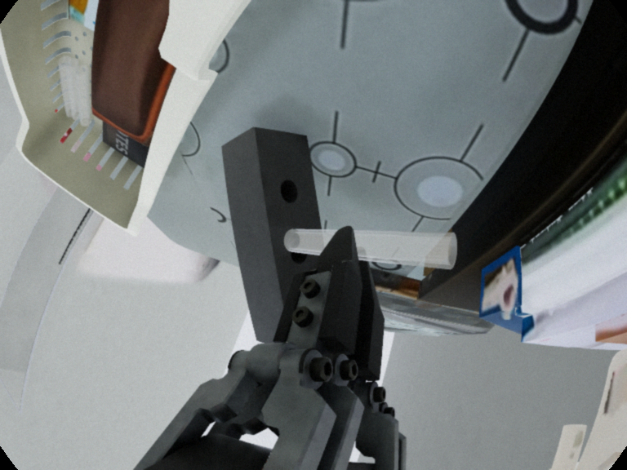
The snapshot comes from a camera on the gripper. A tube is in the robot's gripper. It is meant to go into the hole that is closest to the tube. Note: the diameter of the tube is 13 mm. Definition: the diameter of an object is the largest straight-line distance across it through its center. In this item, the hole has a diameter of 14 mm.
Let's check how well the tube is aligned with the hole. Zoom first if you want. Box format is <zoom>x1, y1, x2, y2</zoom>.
<zoom>250, 200, 350, 300</zoom>
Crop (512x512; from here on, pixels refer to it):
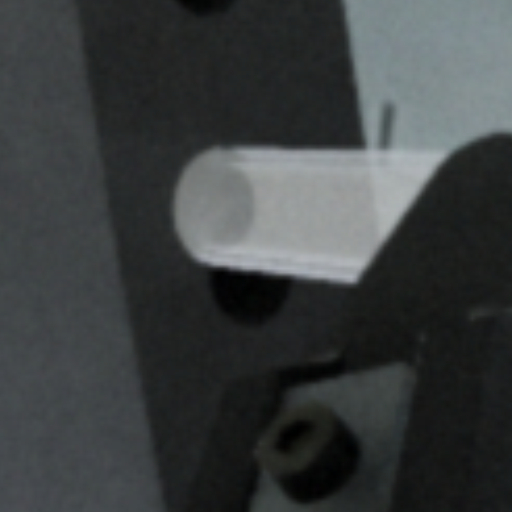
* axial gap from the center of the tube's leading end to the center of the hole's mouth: 2 mm
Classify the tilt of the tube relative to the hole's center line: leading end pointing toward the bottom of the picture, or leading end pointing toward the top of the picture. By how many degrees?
5 deg up
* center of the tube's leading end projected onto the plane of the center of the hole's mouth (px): x=209, y=207
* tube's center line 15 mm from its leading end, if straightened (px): x=324, y=198
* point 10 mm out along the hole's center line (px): x=317, y=264
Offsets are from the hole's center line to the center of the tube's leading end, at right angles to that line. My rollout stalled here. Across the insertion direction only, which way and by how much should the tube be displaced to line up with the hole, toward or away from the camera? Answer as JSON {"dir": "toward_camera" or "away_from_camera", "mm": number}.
{"dir": "away_from_camera", "mm": 6}
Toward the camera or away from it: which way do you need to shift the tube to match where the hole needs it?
Away
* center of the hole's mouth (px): x=251, y=266
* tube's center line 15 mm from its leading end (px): x=312, y=212
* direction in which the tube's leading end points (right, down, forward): [-0.68, -0.03, 0.73]
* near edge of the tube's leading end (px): x=173, y=207
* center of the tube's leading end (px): x=220, y=206
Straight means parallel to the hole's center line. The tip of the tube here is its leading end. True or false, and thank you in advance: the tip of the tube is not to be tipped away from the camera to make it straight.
True
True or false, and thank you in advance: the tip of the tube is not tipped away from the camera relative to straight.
False
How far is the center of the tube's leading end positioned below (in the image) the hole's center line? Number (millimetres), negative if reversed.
-7
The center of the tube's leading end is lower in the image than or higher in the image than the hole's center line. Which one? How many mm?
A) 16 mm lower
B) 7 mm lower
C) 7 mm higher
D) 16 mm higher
C
